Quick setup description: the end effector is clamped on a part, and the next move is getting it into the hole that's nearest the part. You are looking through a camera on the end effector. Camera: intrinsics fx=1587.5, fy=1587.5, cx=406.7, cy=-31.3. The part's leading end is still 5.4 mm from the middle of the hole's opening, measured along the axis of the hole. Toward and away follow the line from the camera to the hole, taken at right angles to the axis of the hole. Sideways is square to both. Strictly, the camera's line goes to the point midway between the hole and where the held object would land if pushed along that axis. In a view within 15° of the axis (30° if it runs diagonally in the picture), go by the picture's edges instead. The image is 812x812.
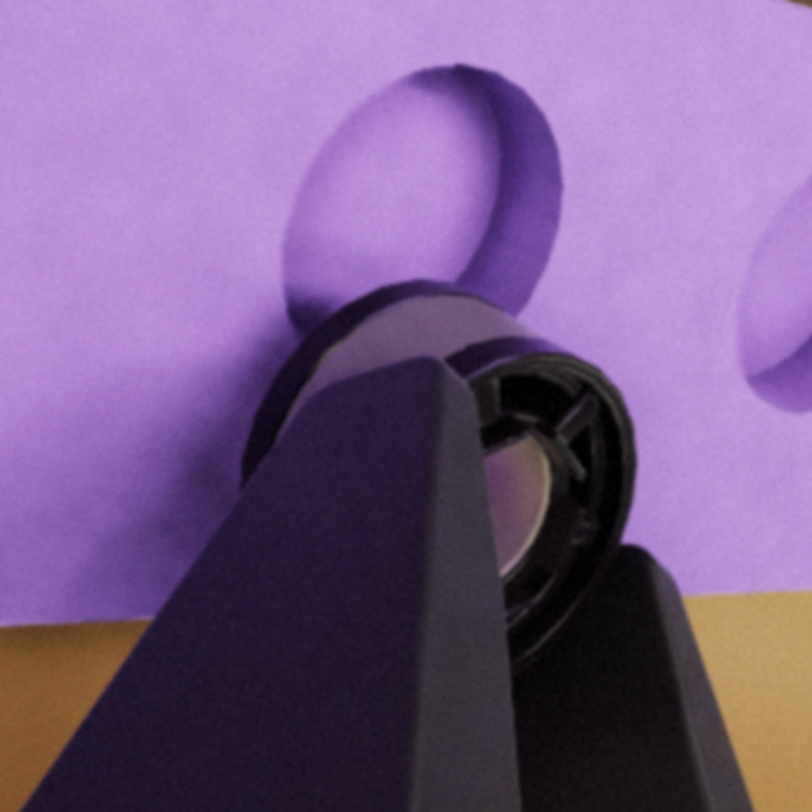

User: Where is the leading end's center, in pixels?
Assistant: (387, 440)

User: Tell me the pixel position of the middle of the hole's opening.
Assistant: (429, 229)

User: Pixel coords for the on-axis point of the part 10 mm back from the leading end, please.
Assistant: (467, 502)

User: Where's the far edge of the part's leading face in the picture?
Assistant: (484, 501)

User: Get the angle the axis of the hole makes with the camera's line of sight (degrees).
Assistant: 41.2 degrees

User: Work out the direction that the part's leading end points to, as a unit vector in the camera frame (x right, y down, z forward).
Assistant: [-0.57, -0.21, 0.79]

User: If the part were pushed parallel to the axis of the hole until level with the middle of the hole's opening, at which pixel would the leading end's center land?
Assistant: (350, 409)

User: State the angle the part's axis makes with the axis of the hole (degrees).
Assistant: 1.3 degrees
